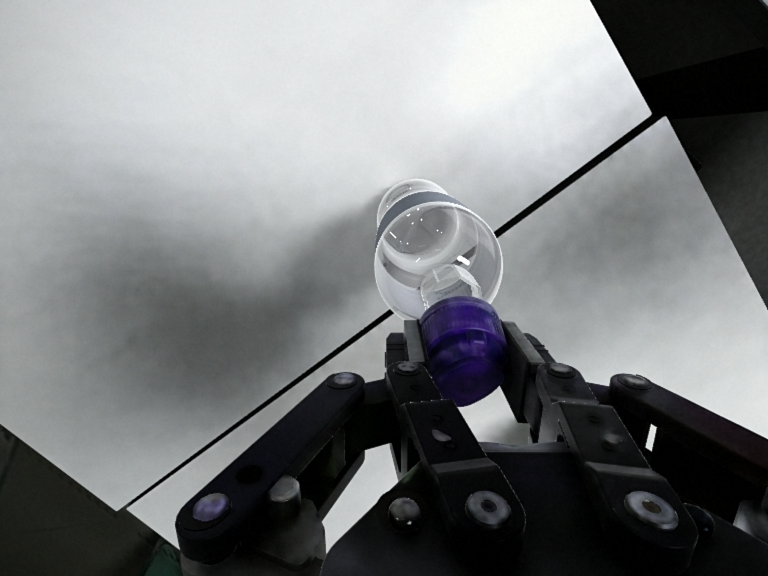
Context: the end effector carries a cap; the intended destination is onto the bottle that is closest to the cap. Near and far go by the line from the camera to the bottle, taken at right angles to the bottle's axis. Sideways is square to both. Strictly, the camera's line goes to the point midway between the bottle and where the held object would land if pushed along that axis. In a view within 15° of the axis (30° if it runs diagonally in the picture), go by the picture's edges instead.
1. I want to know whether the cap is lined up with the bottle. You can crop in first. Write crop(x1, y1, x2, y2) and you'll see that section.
crop(350, 220, 550, 420)
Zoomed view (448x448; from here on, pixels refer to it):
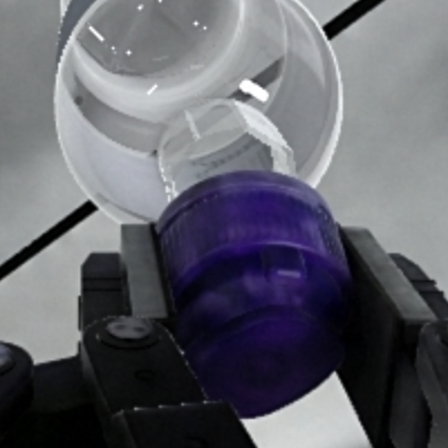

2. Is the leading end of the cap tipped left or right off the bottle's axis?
right

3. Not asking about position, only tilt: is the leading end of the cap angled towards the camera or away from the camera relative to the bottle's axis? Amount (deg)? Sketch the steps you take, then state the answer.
If it were straight, the cap would be seen about 27° from end-on
It's seen about 44° from end-on
Its tail end leans 44 - 27 = 17° away from the camera, so its leading end points towards the camera
So: towards, 17°

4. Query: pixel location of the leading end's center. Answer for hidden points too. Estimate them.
[242, 240]

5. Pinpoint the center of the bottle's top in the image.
[232, 190]

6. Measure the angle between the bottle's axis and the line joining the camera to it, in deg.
24°

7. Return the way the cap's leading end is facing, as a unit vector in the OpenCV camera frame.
[0.01, -0.62, 0.79]

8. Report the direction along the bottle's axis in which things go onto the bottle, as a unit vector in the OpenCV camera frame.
[-0.01, -0.33, 0.94]

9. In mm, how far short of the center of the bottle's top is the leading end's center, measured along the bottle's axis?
21.5 mm

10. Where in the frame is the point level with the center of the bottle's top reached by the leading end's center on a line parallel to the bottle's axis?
[223, 194]

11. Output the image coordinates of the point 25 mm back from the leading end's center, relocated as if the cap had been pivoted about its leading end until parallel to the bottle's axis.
[271, 310]
